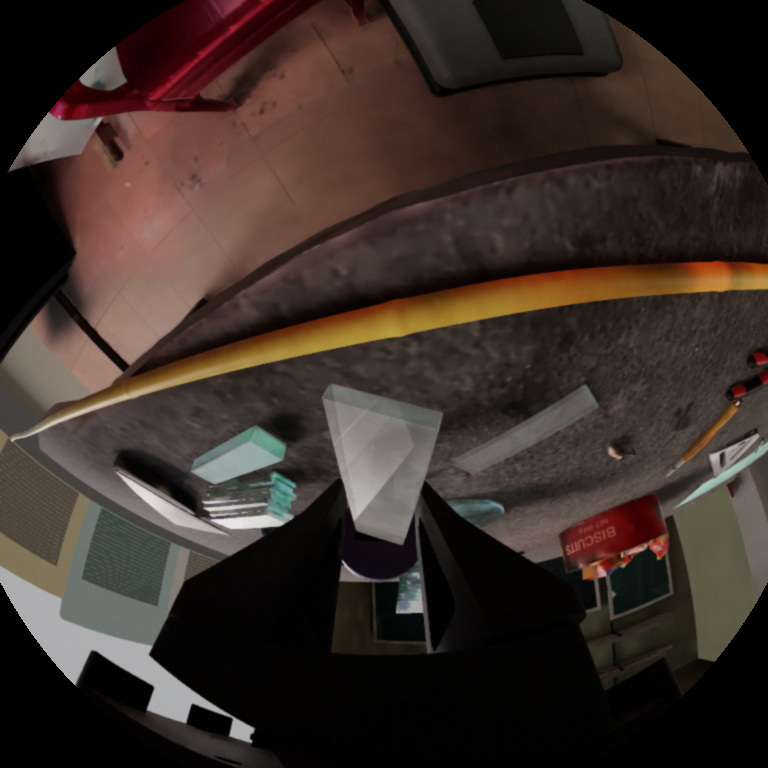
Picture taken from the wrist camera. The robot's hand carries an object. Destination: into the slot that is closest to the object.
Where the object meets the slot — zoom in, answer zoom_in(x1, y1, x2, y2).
zoom_in(340, 460, 440, 560)
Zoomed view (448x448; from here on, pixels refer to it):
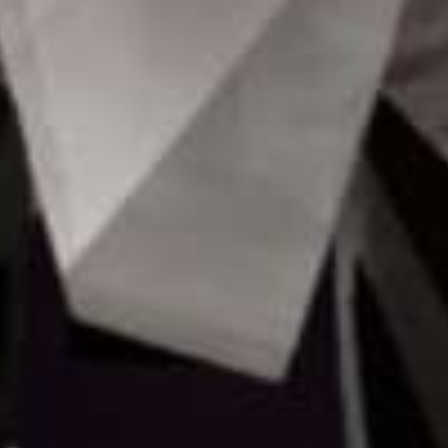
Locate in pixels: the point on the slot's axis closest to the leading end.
(182, 336)
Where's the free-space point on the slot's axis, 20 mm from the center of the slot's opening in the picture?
(191, 301)
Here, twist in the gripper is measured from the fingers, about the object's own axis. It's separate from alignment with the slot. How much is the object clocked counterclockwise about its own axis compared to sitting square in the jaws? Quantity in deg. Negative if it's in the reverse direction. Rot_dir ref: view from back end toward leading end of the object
-18
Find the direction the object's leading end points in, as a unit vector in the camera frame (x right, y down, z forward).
[-0.01, 0.68, 0.73]
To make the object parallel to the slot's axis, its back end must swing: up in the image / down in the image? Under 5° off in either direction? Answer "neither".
neither
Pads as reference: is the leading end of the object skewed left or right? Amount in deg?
0°
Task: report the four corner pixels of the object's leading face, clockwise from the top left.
(84, 284), (293, 349), (282, 384), (71, 317)
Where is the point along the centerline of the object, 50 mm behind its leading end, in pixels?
(182, 209)
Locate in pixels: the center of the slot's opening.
(181, 340)
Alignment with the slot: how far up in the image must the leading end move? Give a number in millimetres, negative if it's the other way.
-0.2
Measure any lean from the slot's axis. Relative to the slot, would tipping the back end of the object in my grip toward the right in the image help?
Yes
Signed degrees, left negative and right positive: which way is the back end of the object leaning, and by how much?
-3°
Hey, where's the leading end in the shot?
(181, 334)
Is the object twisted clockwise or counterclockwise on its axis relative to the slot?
clockwise
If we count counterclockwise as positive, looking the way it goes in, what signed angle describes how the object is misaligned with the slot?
-17°
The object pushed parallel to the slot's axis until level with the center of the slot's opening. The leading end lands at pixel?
(180, 339)
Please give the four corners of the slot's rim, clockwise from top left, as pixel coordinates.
(68, 312), (294, 321), (294, 366), (65, 357)
